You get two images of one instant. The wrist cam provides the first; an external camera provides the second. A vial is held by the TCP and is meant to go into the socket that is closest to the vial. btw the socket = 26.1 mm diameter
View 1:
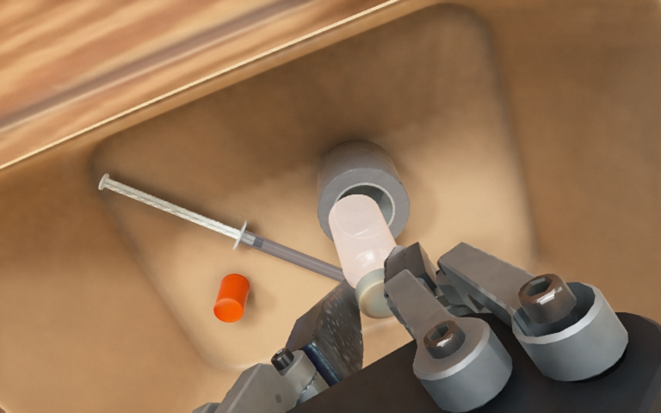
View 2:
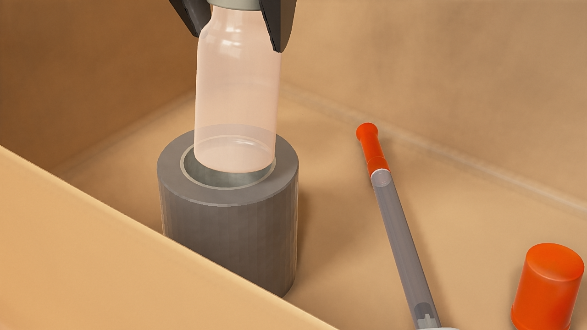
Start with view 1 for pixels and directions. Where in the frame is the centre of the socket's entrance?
[363, 211]

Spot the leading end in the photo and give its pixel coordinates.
[353, 214]

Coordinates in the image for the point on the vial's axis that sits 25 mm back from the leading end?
[367, 251]

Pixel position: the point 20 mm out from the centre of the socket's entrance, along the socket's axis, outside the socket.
[368, 233]

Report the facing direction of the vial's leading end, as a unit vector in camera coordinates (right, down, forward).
[-0.18, -0.57, 0.80]

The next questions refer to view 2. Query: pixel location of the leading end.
[233, 159]

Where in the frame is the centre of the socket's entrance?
[228, 161]

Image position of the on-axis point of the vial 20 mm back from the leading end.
[237, 92]

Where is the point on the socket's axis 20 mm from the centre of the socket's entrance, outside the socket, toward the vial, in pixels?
[226, 103]

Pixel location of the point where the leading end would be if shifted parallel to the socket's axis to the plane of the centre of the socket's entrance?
[234, 170]

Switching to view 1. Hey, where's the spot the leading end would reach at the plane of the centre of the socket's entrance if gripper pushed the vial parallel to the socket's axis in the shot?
[352, 210]

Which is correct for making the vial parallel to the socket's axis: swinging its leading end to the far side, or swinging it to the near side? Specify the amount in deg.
far side, 11.4 deg

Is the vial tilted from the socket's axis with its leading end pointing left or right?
left

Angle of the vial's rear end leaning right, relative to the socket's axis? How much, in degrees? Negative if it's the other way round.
6.5

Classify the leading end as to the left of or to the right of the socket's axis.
left

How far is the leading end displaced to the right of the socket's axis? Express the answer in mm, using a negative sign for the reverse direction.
-4.8

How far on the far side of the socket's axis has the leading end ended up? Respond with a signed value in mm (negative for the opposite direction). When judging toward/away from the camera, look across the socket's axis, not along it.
-1.7

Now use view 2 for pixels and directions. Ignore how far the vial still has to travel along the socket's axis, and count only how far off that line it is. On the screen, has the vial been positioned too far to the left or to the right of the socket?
It has been positioned too far to the right.

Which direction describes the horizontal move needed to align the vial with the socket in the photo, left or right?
Left

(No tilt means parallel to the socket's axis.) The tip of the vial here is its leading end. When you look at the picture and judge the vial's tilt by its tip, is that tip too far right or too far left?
The tip is too far left.

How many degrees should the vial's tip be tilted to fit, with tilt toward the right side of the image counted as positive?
4.7°

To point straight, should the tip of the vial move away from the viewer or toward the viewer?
away

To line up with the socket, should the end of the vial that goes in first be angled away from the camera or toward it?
away
